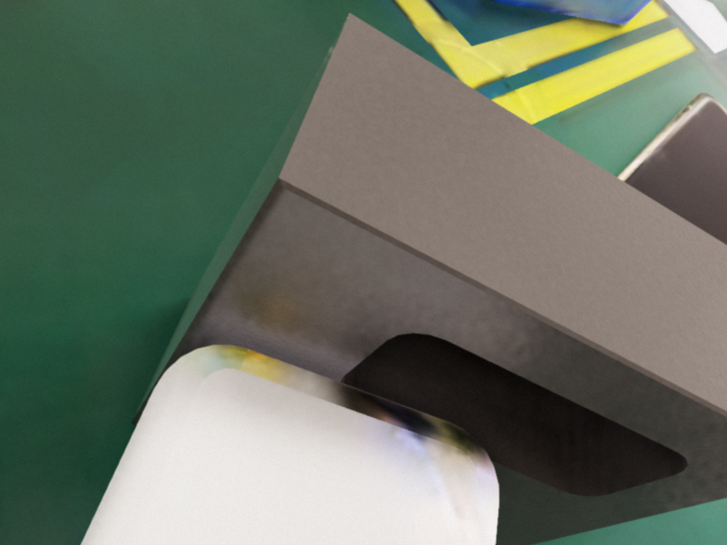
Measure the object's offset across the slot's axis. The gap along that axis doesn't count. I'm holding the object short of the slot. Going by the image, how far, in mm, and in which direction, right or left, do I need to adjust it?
34 mm, right

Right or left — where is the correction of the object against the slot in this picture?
Right

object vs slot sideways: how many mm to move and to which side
34 mm, right

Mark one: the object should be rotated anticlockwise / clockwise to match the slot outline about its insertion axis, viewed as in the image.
clockwise

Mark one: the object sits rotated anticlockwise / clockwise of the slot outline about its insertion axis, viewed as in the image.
anticlockwise

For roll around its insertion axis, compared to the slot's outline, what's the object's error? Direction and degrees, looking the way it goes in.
Counterclockwise 7.8°
